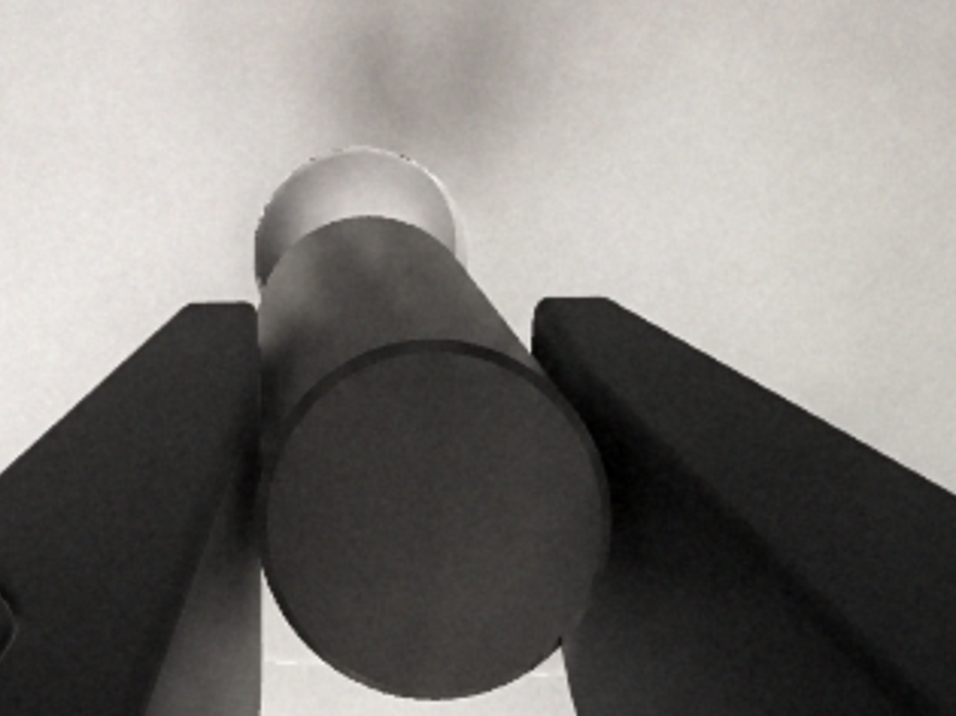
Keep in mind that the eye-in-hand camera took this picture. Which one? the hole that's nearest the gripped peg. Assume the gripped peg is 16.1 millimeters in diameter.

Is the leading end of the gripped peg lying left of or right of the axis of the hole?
left

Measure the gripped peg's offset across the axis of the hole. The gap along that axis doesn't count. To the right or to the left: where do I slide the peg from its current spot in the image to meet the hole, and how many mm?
To the right, 0.7 mm

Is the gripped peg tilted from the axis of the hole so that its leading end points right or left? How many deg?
right, 1 degree

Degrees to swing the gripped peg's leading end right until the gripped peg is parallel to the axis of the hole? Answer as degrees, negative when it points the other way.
-1

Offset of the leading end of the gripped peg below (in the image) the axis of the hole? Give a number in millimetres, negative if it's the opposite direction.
3.0

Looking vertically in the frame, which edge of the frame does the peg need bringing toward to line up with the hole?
The top edge

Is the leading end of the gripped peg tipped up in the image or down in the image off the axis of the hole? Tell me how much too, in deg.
0 degrees

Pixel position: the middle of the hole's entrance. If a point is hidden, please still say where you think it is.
[361, 255]

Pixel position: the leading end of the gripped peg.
[368, 328]

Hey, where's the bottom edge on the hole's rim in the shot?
[361, 363]

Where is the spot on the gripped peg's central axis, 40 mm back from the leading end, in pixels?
[416, 469]

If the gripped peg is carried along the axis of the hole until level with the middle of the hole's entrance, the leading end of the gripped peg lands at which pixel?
[353, 292]

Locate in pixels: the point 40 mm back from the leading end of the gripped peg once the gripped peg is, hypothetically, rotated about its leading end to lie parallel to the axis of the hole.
[427, 464]

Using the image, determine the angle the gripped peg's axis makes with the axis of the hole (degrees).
1 degree
